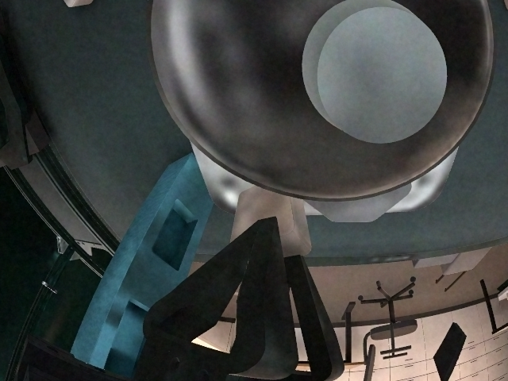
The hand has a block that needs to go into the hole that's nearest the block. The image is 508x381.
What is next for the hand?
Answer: Swing the block's back end 4° down in the image, pivoting on its leading end. Roll it 2° clockwise, as seen from its back end. Move the block 6.6 mm up in the image and 12.4 mm toward the camera. Then guide it straight in.
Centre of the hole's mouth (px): (176, 233)
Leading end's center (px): (244, 227)
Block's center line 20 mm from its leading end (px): (273, 217)
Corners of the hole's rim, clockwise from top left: (177, 197), (198, 219), (178, 271), (150, 250)
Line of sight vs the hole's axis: 42°
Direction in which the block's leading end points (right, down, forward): [-0.83, 0.34, 0.43]
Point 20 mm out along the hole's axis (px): (198, 227)
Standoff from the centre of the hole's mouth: 44.6 mm
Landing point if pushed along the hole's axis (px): (191, 239)
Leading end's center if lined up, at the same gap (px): (230, 219)
